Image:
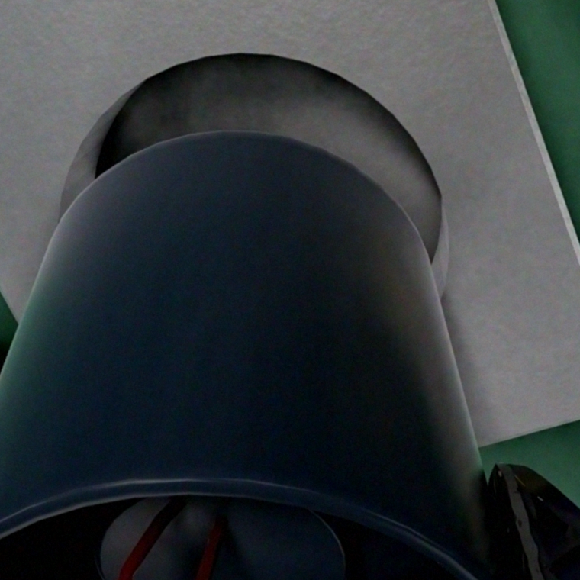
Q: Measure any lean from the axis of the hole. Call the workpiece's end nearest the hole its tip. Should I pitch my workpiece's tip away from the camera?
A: Yes.
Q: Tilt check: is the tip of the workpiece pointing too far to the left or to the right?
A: left
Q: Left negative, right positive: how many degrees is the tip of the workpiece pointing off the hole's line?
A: -10°
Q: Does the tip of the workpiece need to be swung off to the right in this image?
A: Yes.
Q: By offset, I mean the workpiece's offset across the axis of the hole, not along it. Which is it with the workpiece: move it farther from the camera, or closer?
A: Move it closer to the camera, 5.3 mm.
